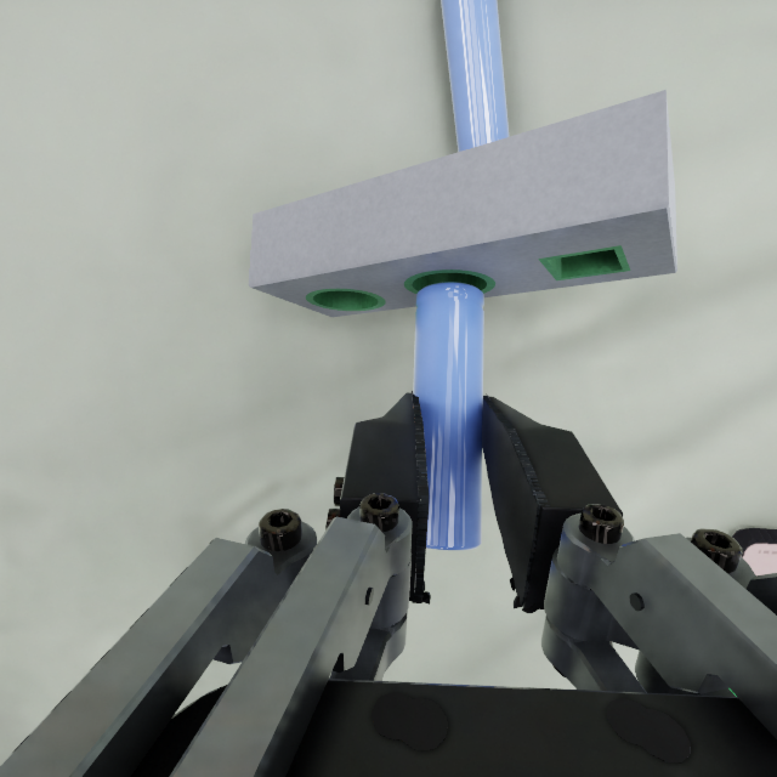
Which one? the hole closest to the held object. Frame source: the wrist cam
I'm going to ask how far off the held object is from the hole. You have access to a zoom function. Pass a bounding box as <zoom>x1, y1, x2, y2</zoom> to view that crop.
<zoom>270, 210, 570, 510</zoom>
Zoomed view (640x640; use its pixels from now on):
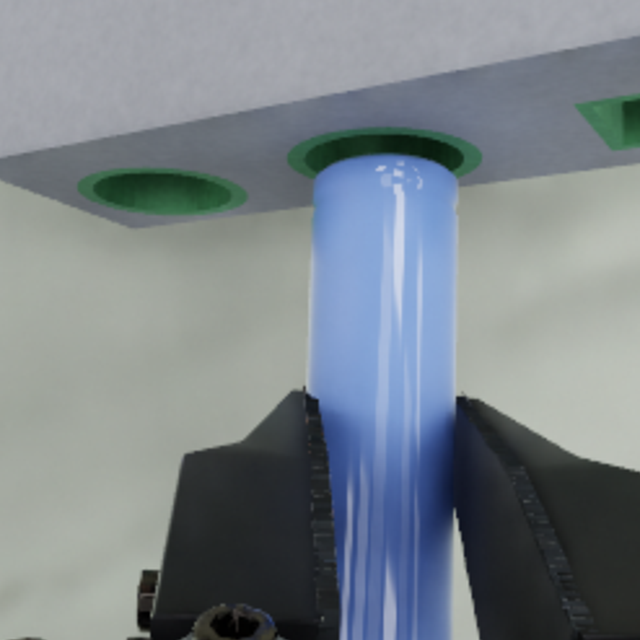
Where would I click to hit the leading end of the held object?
(385, 177)
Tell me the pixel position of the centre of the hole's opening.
(383, 160)
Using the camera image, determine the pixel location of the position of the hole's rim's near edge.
(384, 133)
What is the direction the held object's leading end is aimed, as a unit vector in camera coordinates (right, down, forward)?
[0.04, -0.99, 0.16]
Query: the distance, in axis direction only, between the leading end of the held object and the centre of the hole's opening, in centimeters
0.29 cm
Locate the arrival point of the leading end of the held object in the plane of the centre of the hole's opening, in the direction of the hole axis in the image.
(385, 154)
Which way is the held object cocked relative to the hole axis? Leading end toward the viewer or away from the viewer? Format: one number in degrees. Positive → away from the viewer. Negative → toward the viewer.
3
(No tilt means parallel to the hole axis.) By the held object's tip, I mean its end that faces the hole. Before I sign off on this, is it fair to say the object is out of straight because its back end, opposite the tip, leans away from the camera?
No
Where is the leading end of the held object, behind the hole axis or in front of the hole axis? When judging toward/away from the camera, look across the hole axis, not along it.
In front
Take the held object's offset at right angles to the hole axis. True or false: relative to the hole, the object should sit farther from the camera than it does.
True
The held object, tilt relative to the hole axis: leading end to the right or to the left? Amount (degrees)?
0 degrees
